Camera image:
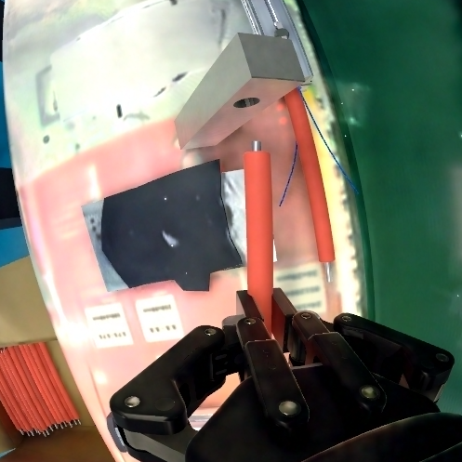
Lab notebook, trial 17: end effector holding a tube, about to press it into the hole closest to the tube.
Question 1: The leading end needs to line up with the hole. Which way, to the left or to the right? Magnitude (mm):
Right, 0.3 mm
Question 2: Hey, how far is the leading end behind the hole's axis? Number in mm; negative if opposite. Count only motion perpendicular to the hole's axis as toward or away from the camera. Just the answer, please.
-3.7
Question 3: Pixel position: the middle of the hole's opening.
(246, 102)
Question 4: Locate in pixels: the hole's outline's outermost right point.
(260, 100)
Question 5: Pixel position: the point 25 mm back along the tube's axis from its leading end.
(258, 186)
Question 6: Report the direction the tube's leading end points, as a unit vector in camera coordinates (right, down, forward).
[-0.05, -0.96, -0.28]
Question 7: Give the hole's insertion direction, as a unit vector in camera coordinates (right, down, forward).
[-0.21, -0.95, -0.24]
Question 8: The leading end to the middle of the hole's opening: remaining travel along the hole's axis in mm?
24.4 mm
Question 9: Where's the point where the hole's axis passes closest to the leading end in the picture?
(256, 142)
